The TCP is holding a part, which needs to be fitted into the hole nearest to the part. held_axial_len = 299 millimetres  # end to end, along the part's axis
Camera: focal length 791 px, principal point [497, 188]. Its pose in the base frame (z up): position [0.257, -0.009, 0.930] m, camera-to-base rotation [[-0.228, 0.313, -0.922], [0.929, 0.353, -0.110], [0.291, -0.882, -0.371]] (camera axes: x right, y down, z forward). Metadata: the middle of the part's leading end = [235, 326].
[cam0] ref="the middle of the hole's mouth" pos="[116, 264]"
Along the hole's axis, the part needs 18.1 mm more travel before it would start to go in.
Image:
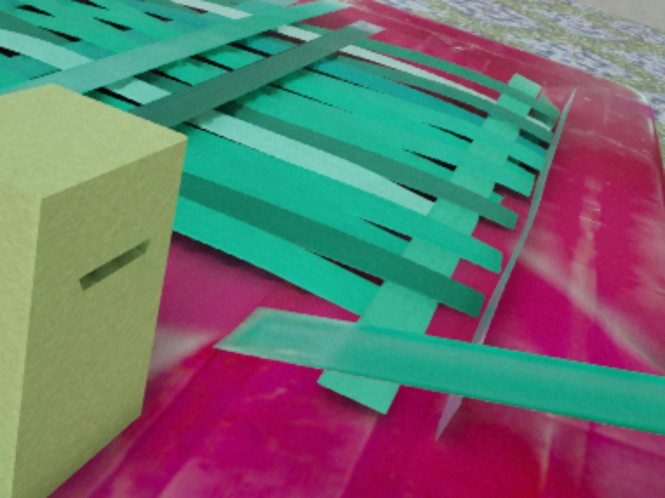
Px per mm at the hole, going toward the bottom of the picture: 6.5
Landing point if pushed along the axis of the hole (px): [142, 288]
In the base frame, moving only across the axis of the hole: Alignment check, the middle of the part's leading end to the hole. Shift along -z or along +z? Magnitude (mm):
+z, 9 mm
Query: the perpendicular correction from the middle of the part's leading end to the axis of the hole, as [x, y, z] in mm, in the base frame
[8.3, 0.0, 8.9]
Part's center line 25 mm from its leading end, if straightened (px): [367, 381]
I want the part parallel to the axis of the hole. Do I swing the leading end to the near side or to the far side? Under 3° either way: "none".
Near side
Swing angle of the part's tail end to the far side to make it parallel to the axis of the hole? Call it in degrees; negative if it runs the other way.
10
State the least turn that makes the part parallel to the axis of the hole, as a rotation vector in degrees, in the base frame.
[-14, 0, 1]
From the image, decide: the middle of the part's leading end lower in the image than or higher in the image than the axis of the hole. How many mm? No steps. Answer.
Lower, 2 mm
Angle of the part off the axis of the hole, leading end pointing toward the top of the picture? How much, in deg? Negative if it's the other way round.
-11
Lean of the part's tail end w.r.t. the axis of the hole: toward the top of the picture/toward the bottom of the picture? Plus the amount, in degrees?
Up, 11°
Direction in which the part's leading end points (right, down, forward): [-0.97, -0.13, 0.22]
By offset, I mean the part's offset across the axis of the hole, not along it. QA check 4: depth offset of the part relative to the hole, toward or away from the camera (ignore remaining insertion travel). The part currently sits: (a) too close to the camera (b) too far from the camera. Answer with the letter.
b
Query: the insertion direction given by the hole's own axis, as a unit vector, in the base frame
[0.00, -1.00, 0.00]
